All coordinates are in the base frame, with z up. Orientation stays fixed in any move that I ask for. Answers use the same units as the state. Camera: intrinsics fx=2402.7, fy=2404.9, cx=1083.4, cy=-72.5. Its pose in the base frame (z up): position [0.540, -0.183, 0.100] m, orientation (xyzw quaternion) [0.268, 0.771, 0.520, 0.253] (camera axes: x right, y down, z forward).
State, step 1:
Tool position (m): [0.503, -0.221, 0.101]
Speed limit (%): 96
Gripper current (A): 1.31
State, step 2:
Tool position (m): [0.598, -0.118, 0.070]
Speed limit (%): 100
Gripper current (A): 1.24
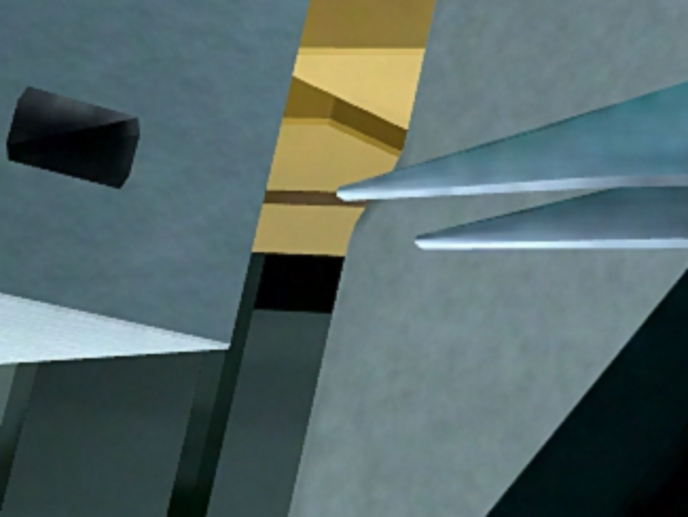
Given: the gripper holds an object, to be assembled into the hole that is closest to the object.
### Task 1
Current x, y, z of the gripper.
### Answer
[0.598, -0.118, 0.070]

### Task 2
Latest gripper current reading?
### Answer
1.24 A

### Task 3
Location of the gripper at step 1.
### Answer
[0.503, -0.221, 0.101]
